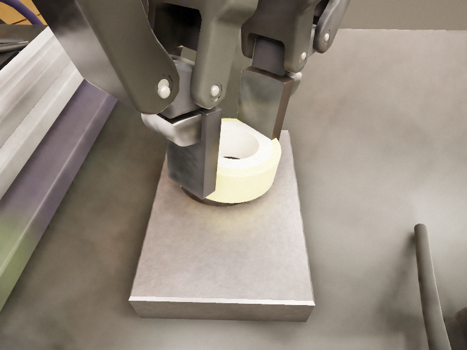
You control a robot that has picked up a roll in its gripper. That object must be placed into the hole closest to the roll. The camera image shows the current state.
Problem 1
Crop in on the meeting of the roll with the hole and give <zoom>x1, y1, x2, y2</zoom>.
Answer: <zoom>140, 80, 320, 260</zoom>
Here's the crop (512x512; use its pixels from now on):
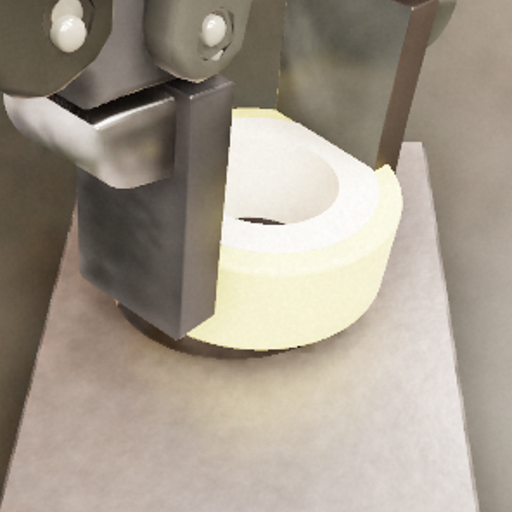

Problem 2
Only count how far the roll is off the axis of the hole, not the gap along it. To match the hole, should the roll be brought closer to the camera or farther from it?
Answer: Farther

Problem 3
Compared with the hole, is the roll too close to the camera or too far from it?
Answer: Too close

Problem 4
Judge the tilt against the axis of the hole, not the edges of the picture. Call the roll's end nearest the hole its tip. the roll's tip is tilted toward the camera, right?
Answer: yes

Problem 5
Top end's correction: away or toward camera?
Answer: toward
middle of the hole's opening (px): (243, 258)
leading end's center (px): (253, 259)
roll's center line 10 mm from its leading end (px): (261, 213)
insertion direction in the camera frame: [0.00, 0.68, 0.74]
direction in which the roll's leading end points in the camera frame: [-0.13, 0.71, 0.69]
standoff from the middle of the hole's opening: 3.3 mm
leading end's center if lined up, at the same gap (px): (242, 244)
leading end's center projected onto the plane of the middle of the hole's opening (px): (254, 272)
